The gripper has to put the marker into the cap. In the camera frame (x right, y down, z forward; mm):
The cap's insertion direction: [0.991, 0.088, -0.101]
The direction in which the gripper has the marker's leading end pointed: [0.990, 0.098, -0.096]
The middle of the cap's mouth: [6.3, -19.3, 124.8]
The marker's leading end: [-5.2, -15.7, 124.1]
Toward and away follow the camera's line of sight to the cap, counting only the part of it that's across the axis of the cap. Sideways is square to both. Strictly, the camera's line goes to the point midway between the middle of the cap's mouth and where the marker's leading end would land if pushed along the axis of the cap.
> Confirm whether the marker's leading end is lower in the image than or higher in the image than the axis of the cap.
lower
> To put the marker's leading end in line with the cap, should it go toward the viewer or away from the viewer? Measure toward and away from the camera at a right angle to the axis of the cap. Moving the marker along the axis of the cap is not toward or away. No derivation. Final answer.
away
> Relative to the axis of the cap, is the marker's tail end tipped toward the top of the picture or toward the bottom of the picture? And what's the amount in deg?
up, 1°
